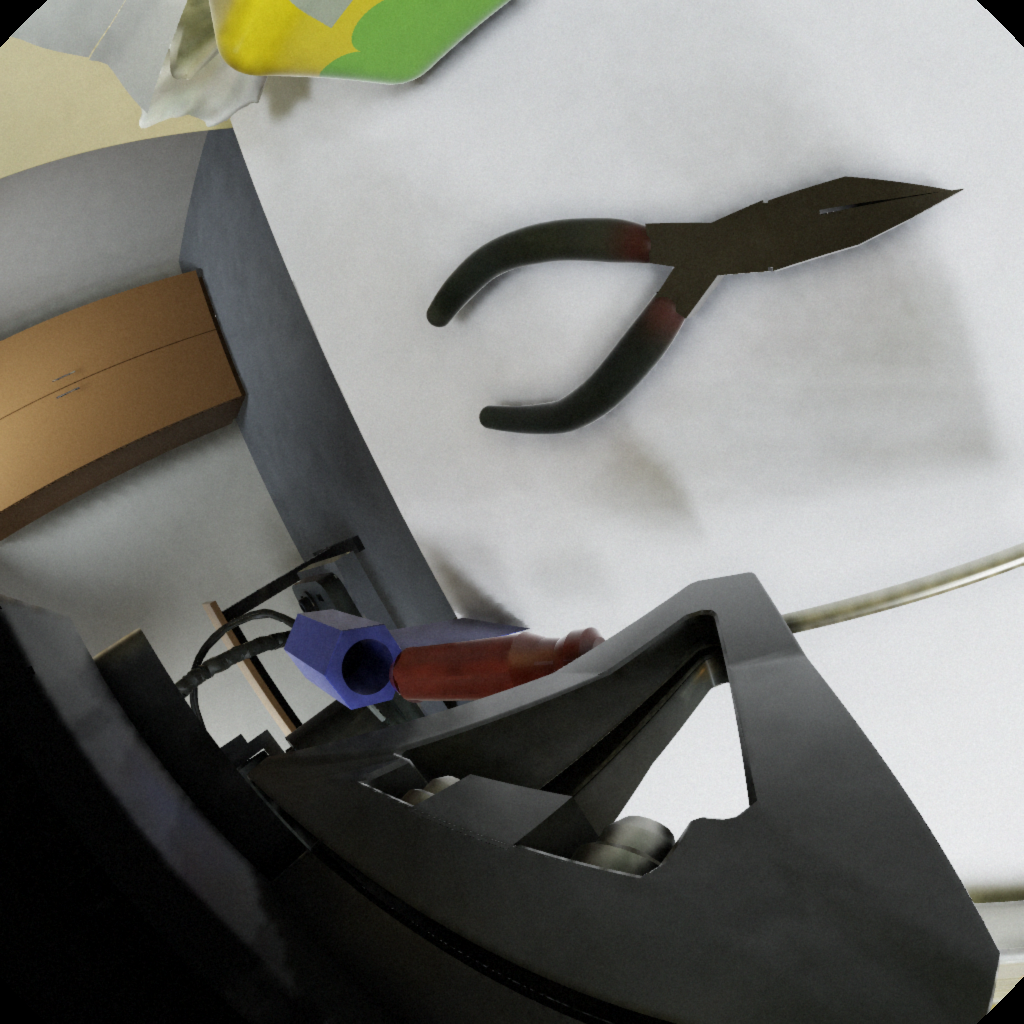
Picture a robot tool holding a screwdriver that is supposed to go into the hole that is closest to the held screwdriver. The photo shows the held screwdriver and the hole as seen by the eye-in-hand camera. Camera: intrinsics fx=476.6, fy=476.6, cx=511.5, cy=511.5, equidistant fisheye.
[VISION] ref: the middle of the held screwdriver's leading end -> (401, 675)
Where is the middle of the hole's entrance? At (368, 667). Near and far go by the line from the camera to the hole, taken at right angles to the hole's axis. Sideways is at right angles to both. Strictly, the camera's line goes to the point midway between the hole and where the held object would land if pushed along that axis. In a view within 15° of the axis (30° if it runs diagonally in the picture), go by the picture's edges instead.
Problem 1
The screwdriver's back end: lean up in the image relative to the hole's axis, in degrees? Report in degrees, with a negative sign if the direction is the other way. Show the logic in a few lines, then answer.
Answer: Leading end at (401, 675)
50 mm back along its center line: (558, 662)
If it were straight, that would be at (536, 725)
The difference has a component of 67.7 px up in the image
At about 5.0 px/mm, that's 67.7 / 5.0 = 13.5 mm
Its back end leans asin(13.5 / 50) = 16° that way, so its leading end points down in the image
Final answer: 16
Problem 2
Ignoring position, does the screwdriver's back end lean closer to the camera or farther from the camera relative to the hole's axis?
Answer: Farther
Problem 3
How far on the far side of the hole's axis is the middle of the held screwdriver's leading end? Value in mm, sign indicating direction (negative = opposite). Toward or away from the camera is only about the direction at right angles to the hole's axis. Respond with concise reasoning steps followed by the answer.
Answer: Leading end at (401, 675), hole at (368, 667)
Gap along the axis ≈ 10.6 mm
Pushed straight in, it lands at (382, 667)
Its miss has a component of 13.6 px farther from the camera
Scale that way ≈ 3.05 px/mm
Offset = 13.6 / 3.05 = 4.5 mm
Final answer: 4.5
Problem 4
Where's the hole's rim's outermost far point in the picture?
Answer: (390, 677)
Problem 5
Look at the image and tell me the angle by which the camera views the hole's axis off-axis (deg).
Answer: 29°
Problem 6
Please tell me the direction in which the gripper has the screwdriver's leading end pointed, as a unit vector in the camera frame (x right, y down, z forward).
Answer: [-0.78, 0.27, 0.56]
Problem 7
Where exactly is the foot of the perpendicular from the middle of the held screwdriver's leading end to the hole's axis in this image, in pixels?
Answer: (385, 675)
